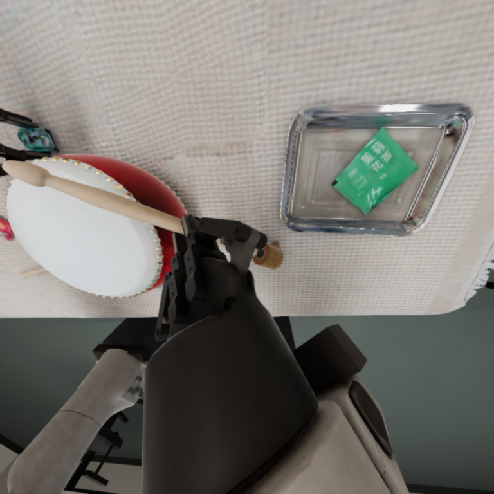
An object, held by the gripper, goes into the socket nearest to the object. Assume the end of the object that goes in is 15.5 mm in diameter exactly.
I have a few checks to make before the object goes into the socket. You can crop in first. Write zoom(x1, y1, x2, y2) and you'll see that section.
zoom(220, 210, 320, 310)
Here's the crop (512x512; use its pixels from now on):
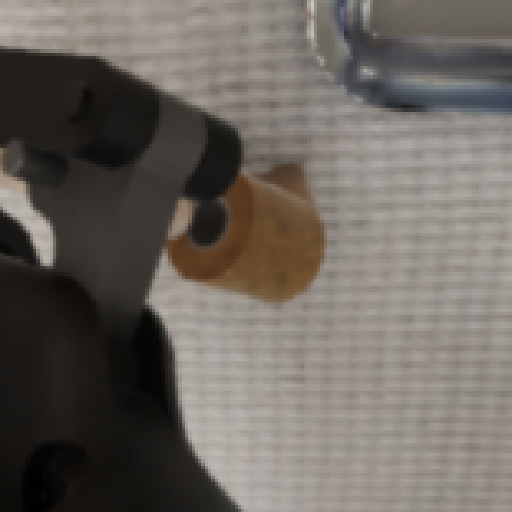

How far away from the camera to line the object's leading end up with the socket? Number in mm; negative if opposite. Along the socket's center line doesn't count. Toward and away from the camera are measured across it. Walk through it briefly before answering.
Leading end at [177, 217], socket at [207, 222]
Gap along the axis ≈ 15.9 mm
Pushed straight in, it lands at [209, 228]
Its miss has a component of 3.6 px nearer to the camera
Scale that way ≈ 2.12 px/mm
Offset = 3.6 / 2.12 = 1.7 mm
Final answer: 1.7
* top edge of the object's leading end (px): [184, 195]
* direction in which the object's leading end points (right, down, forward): [0.69, 0.25, 0.68]
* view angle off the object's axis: 44 degrees
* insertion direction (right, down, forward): [0.72, 0.27, 0.65]
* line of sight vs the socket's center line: 44 degrees
